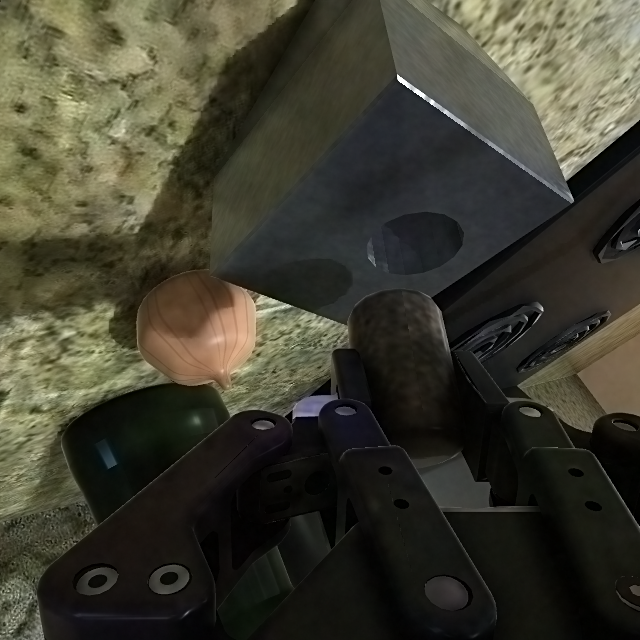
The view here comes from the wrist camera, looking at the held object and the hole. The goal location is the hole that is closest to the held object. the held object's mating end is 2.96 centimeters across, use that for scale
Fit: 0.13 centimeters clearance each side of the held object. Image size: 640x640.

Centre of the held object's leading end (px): (392, 311)
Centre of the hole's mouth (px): (414, 245)
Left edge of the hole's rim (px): (366, 255)
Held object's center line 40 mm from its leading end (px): (408, 427)
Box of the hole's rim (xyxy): [366, 211, 463, 275]
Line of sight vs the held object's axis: 55°
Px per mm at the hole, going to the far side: 1.9

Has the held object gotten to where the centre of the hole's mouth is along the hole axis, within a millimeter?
No
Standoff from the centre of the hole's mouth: 24 mm
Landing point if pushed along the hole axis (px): (383, 254)

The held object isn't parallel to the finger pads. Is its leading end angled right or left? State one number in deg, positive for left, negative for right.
2

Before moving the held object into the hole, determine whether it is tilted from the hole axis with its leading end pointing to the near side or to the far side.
Far side

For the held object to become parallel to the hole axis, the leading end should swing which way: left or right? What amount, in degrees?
Left, 1°

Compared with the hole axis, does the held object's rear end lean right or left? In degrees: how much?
Left, 1°

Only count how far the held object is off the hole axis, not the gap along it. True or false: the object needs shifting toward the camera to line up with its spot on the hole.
True

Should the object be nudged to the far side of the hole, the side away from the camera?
No
